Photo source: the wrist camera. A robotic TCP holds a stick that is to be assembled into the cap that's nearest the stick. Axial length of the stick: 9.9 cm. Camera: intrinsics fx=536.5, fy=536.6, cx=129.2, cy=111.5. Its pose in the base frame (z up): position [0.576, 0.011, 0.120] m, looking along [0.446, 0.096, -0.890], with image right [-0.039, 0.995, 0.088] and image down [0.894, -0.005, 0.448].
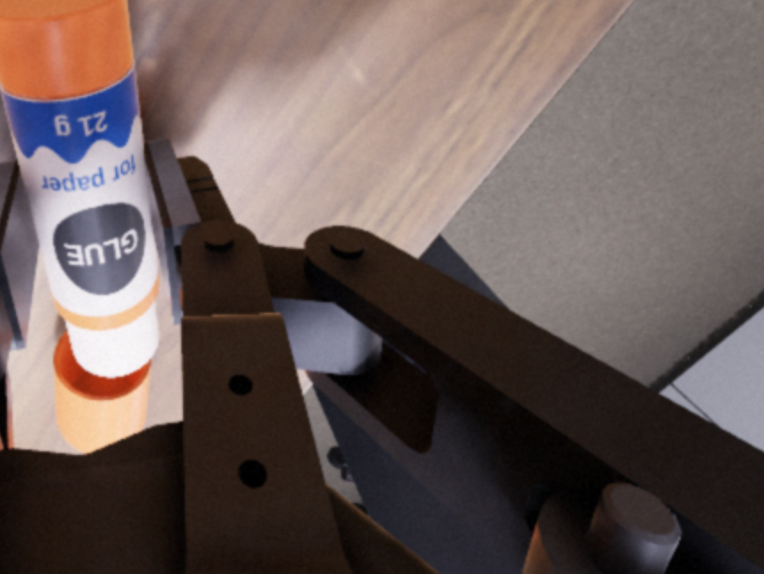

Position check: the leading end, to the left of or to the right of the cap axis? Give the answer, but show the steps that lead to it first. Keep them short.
Leading end at [115, 337], cap at [102, 355]
Gap along the axis ≈ 6.6 mm
Pushed straight in, it lands at [114, 353]
Its miss has a component of 12.2 px to the right
Scale that way ≈ 3.49 px/mm
Offset = 12.2 / 3.49 = 3.5 mm
Final answer: Right

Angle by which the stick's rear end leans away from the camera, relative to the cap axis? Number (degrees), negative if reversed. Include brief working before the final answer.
If it were straight, the stick would be seen about 41° from end-on
It's seen about 39° from end-on
Its rear end leans 41 - 39 = 2° nearer to the camera, so its leading end points further from the camera
Final answer: -2

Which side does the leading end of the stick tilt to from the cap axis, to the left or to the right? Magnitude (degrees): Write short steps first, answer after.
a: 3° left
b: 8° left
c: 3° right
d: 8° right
Leading end at [115, 337]
50 mm back along its center line: [89, 196]
If it were straight, that would be at [120, 189]
The difference has a component of 30.6 px to the left
At about 4.2 px/mm, that's 30.6 / 4.2 = 7.3 mm
Its rear end leans asin(7.3 / 50) = 8° that way, so its leading end points to the right
Final answer: d

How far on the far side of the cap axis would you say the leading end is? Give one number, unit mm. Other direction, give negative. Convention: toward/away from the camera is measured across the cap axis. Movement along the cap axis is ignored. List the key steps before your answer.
Leading end at [115, 337], cap at [102, 355]
Gap along the axis ≈ 6.6 mm
Pushed straight in, it lands at [114, 353]
Its miss has a component of 2.4 px further from the camera
Scale that way ≈ 2.97 px/mm
Offset = 2.4 / 2.97 = 0.8 mm
Final answer: 0.8

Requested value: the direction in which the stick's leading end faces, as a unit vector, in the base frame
[0.99, 0.15, -0.03]

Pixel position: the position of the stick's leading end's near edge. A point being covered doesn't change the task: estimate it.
[114, 377]

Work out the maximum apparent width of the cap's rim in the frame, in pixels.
88 px

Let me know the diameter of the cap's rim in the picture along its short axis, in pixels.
74 px

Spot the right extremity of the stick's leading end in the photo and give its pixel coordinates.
[158, 333]

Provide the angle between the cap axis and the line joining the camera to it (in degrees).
39°

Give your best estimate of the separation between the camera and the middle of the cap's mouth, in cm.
16.8 cm

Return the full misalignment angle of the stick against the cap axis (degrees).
9°
